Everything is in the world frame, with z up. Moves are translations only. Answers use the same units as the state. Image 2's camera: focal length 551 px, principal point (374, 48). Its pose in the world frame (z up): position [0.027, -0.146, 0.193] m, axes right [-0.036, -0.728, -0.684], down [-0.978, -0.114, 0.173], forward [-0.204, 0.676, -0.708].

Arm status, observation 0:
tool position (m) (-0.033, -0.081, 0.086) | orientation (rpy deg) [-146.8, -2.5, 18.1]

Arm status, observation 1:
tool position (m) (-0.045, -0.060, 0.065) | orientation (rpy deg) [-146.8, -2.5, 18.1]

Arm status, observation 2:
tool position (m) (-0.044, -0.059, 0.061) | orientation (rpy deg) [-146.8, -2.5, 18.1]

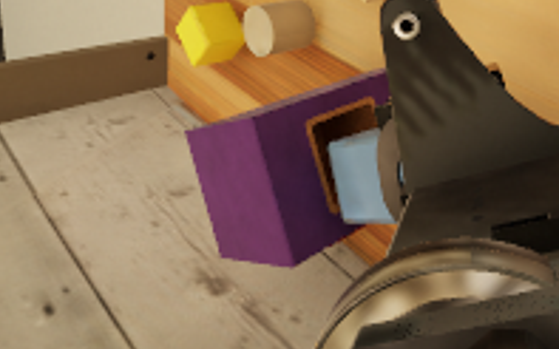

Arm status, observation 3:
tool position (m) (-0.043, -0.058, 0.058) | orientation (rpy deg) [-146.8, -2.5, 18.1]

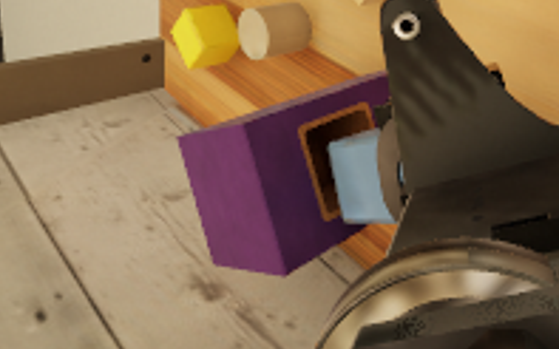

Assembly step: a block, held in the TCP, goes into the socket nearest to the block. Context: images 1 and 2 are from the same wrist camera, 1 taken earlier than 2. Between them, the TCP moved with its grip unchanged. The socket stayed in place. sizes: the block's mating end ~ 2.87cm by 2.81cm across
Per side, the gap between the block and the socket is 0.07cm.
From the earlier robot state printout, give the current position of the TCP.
(-0.043, -0.058, 0.058)

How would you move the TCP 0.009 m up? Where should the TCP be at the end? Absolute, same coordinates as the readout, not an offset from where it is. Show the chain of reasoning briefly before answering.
Now at (-0.043, -0.058, 0.058)
Move by (0.000, 0.000, 0.009)
x: -0.043 + 0.000 = -0.043
y: -0.058 + 0.000 = -0.058
z: 0.058 + 0.009 = 0.067
=> (-0.043, -0.058, 0.067)
